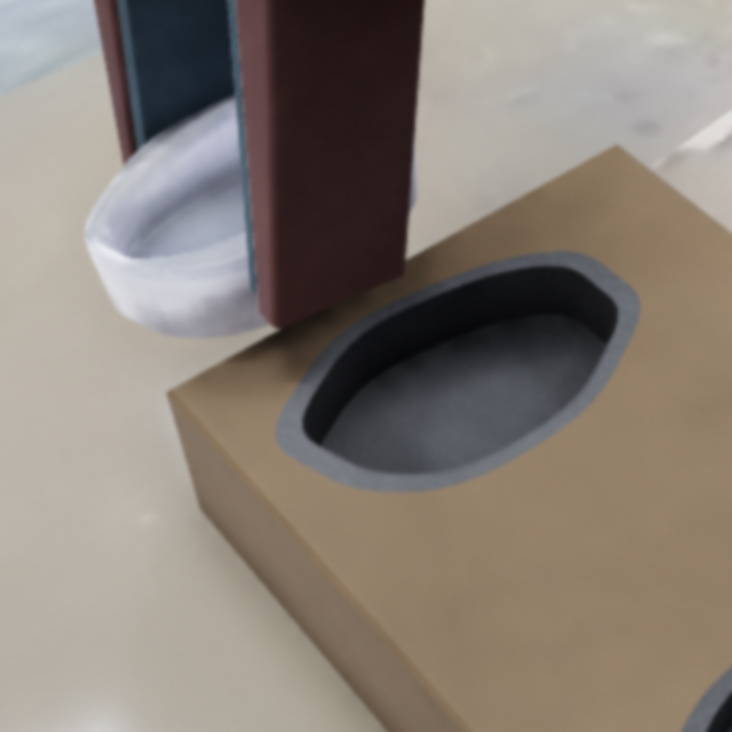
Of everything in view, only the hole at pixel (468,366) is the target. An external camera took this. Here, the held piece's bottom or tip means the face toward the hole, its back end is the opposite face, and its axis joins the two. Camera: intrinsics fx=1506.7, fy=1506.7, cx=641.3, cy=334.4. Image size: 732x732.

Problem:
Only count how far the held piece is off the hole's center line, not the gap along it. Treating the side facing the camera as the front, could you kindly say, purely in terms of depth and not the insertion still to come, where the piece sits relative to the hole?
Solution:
Behind it
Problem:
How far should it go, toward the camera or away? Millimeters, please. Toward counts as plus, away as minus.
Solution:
+23.1 mm
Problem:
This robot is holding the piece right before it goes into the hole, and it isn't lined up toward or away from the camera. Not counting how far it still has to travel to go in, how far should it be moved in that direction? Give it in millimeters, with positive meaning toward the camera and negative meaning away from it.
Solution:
+23.1 mm
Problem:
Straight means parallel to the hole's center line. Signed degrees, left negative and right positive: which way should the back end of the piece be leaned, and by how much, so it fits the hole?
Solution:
+3°
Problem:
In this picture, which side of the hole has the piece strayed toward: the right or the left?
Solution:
It has strayed toward the left.
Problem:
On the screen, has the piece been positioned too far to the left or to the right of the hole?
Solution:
It has been positioned too far to the left.
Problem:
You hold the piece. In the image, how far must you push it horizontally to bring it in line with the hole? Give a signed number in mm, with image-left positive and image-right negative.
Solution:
-25.3 mm
